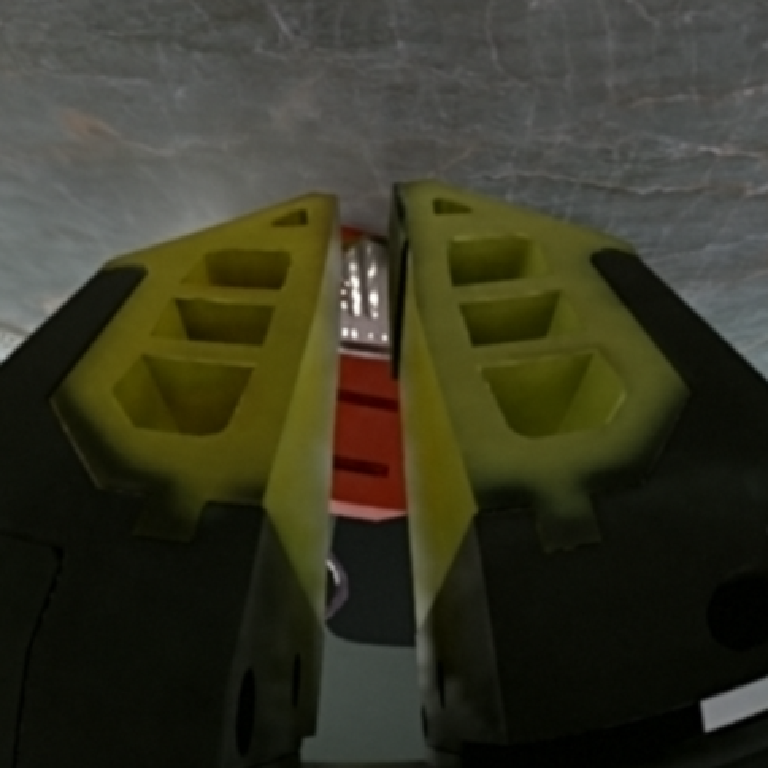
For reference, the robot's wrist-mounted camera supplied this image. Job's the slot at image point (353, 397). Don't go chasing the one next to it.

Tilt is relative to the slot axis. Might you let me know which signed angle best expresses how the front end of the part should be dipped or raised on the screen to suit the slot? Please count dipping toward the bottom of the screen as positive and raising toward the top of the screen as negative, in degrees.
-2°
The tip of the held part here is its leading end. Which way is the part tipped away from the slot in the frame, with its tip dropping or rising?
dropping
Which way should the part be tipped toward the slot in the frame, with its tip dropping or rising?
rising
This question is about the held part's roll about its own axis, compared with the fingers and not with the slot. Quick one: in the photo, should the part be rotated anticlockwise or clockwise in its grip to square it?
It should be rotated anticlockwise in its grip.
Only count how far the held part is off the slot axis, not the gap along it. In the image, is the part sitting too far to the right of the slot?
No
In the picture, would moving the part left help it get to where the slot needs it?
No
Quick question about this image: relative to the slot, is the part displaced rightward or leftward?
It's displaced leftward.
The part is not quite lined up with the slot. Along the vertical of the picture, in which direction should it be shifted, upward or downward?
Upward
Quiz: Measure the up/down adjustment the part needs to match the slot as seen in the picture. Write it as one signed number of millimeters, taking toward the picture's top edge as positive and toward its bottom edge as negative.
+4.3 mm
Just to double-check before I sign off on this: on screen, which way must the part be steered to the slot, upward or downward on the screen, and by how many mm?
Upward, 4.3 mm
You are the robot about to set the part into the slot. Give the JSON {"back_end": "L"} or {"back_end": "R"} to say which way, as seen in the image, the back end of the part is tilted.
{"back_end": "L"}
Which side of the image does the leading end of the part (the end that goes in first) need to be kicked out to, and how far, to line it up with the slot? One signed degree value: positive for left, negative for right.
15°
